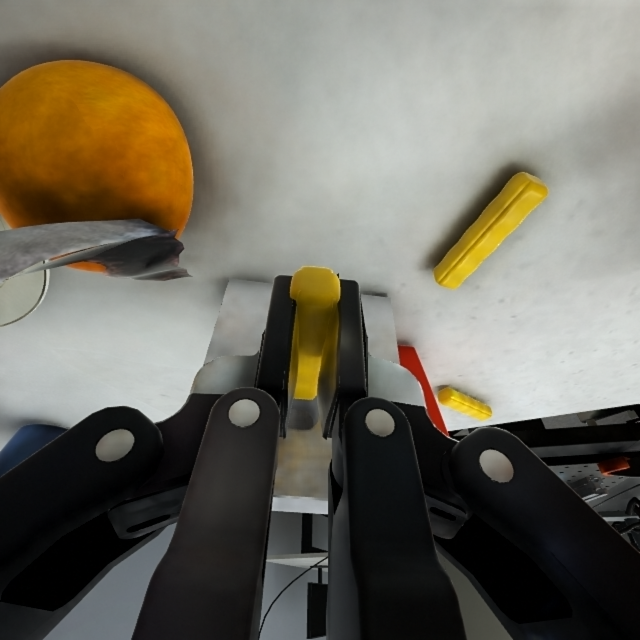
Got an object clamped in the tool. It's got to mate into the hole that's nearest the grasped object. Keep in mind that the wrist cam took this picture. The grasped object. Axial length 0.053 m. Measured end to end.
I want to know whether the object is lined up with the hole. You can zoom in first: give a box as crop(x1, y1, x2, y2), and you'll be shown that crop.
crop(200, 270, 390, 460)
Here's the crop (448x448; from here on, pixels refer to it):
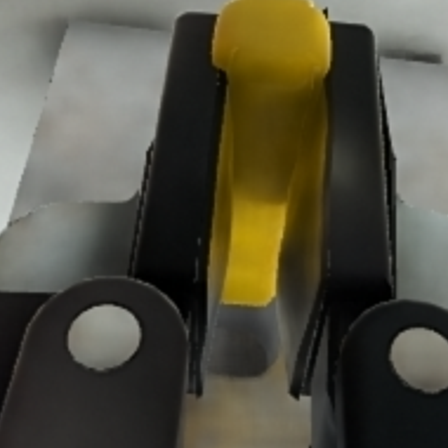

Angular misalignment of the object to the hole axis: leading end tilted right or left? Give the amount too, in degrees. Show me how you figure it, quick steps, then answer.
Leading end at (243, 271)
50 mm back along its center line: (275, 42)
If it were straight, that would be at (288, 42)
The difference has a component of 12.6 px left
At about 9.34 px/mm, that's 12.6 / 9.34 = 1.3 mm
Its rear end leans asin(1.3 / 50) = 1° that way, so its leading end points right
So: Right, 1°

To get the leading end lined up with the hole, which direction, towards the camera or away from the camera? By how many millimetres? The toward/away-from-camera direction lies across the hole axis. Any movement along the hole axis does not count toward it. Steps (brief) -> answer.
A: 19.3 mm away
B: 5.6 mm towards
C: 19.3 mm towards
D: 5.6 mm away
Leading end at (243, 271), hole at (234, 328)
Gap along the axis ≈ 8.6 mm
Pushed straight in, it lands at (238, 296)
Its miss has a component of 32.0 px away from the camera
Scale that way ≈ 5.73 px/mm
Offset = 32.0 / 5.73 = 5.6 mm
So: B
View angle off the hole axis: 25°
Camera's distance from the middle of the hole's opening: 13.0 cm
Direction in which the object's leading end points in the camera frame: [-0.11, 0.64, 0.76]
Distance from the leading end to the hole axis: 5.6 mm
